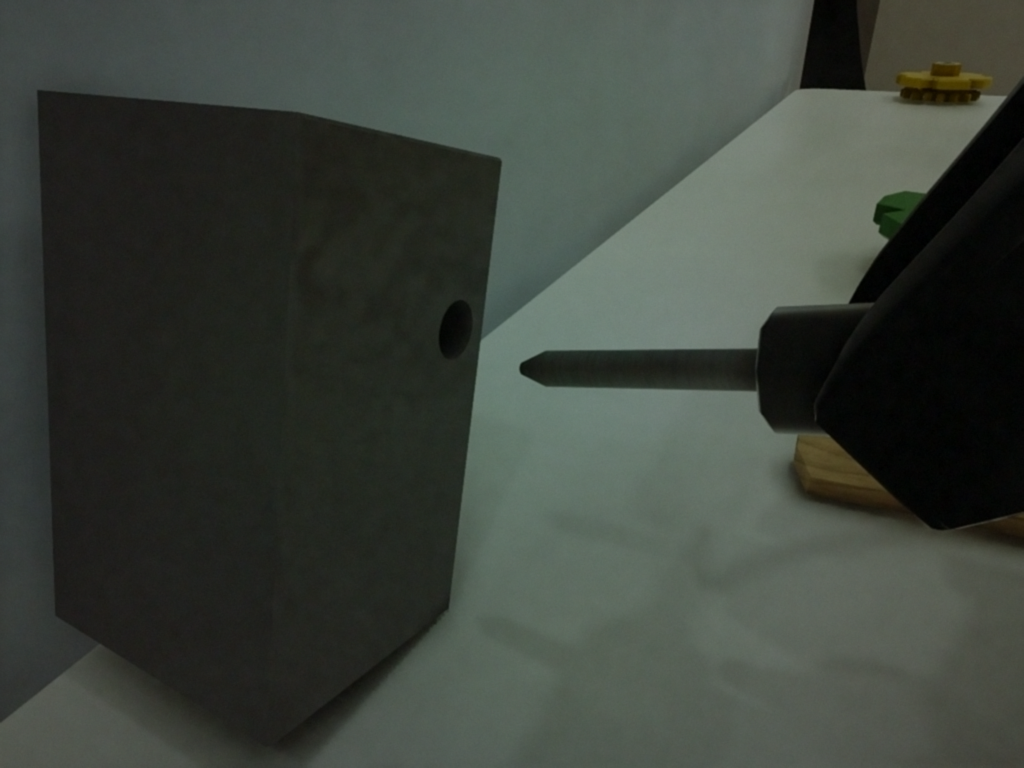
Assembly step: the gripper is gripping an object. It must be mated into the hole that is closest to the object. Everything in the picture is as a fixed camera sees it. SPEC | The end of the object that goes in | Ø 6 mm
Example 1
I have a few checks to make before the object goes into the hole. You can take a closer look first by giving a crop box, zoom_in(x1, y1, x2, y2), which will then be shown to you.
zoom_in(350, 210, 700, 560)
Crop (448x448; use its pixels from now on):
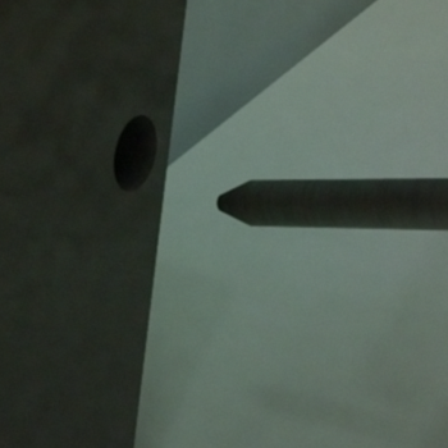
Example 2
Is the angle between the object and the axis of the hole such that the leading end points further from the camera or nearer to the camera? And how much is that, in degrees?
7° further
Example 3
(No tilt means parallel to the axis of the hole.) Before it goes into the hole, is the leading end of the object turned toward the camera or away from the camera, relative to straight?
away
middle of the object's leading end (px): (219, 202)
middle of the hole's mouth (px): (136, 153)
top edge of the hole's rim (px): (145, 115)
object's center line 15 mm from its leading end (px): (323, 203)
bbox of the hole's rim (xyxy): [113, 114, 156, 191]
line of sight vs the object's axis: 58°
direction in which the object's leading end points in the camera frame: [-0.84, -0.02, 0.54]
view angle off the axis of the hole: 59°
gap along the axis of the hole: 12.2 mm
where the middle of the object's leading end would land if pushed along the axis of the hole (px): (141, 183)
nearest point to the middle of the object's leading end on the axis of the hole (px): (215, 172)
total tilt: 14°
